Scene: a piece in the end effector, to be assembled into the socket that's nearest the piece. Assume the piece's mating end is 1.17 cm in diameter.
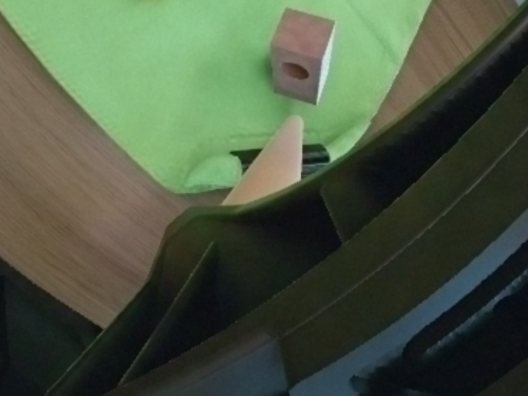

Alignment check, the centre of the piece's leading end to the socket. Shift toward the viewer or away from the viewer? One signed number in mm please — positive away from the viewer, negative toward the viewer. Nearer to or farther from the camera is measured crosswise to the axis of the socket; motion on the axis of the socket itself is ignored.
7.3

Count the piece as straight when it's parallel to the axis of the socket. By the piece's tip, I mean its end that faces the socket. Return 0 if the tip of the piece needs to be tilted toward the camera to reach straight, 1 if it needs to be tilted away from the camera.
0

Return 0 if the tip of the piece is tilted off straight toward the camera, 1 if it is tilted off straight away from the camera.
1

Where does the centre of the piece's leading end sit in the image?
(296, 116)

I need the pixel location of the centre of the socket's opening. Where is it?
(294, 70)

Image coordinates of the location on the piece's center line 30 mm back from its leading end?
(271, 183)

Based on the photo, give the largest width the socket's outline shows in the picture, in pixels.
30 px

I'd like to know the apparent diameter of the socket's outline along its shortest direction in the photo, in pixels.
14 px

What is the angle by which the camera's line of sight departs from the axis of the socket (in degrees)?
63°

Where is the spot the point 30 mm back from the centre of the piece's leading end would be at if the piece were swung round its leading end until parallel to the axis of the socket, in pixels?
(269, 191)

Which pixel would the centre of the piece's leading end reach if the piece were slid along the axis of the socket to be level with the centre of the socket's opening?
(313, 69)
